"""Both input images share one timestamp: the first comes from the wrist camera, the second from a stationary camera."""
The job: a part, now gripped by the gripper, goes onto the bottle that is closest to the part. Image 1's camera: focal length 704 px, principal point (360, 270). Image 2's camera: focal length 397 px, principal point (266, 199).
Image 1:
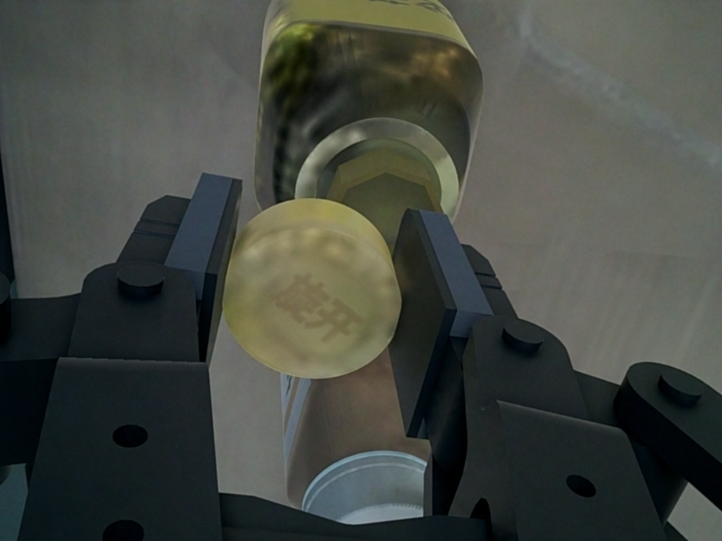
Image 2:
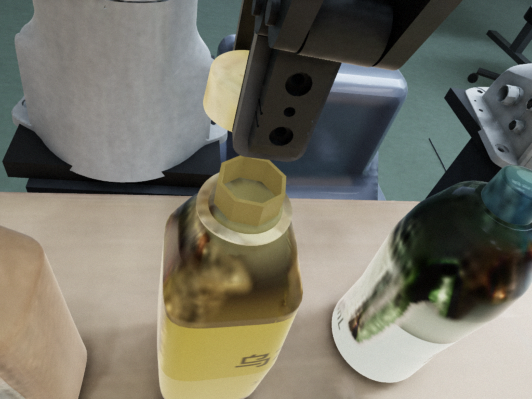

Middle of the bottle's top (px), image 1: (385, 223)
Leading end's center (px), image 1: (309, 271)
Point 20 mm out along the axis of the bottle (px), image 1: (397, 271)
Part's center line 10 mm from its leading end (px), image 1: (309, 298)
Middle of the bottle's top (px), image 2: (252, 179)
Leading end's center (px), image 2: (246, 110)
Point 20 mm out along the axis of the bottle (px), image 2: (264, 133)
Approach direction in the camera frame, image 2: [-0.21, 0.66, 0.72]
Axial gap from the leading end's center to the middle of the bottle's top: 17.0 mm
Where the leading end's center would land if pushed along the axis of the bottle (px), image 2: (238, 148)
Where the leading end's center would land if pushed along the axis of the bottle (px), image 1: (309, 229)
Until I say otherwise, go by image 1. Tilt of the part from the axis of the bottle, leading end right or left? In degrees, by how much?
Right, 0.8°
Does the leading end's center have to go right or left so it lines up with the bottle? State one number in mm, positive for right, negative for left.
15.6
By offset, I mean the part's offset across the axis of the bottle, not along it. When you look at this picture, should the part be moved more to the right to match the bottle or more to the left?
right
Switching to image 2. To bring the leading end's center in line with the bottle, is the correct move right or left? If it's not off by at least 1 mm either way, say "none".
Right
